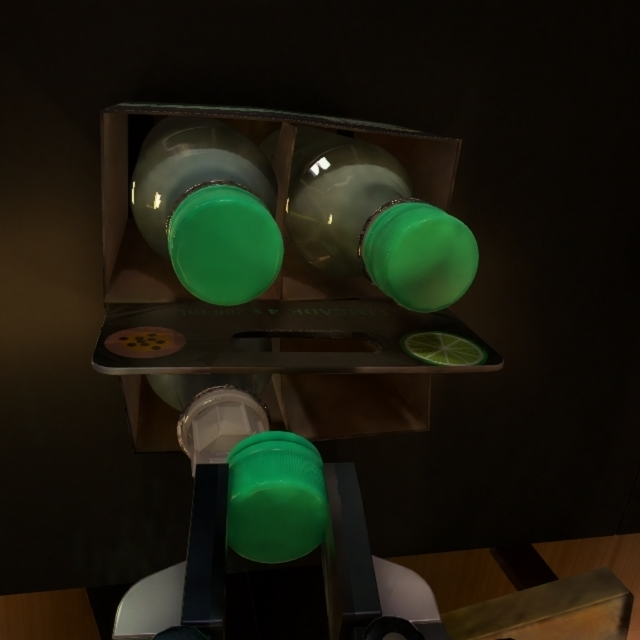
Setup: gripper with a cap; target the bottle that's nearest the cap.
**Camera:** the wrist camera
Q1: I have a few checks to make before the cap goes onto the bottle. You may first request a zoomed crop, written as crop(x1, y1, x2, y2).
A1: crop(130, 320, 400, 590)
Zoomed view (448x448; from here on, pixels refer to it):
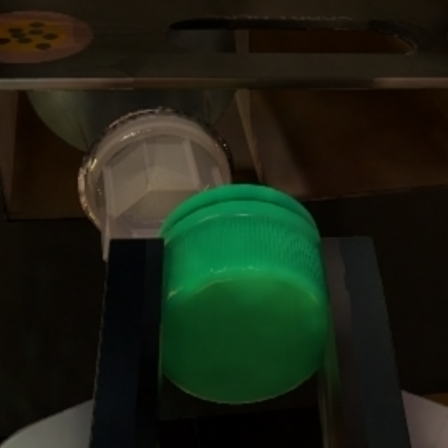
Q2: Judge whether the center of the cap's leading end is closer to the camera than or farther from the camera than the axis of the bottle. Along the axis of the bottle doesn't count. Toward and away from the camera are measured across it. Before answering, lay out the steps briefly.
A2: Leading end at (237, 249), bottle at (168, 236)
Gap along the axis ≈ 9.1 mm
Pushed straight on, it lands at (227, 216)
Its miss has a component of 3.3 px closer to the camera
Scale that way ≈ 5.26 px/mm
Offset = 3.3 / 5.26 = 0.6 mm
Answer: closer
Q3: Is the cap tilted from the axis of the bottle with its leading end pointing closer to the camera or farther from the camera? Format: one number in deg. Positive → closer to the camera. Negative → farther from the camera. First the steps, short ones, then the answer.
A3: If it were straight, the cap would be seen about 37° from end-on
It's seen about 42° from end-on
Its tail end leans 42 - 37 = 5° farther from the camera, so its leading end points closer to the camera
Answer: +5
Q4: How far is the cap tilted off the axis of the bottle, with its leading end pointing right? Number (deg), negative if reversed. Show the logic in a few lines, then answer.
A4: Leading end at (237, 249)
10 mm back along its center line: (241, 298)
If it were straight, that would be at (250, 291)
The difference has a component of 10.1 px left
At about 7.13 px/mm, that's 10.1 / 7.13 = 1.4 mm
Its tail end leans asin(1.4 / 10) = 8° that way, so its leading end points right
Answer: +8
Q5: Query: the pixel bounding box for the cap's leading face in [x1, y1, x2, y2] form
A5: [153, 183, 319, 311]
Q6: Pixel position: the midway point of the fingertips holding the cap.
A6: (240, 279)
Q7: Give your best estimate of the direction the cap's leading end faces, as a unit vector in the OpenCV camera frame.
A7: [-0.12, -0.45, 0.88]
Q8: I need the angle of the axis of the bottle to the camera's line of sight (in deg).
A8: 35
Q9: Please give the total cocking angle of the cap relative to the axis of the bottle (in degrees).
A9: 9
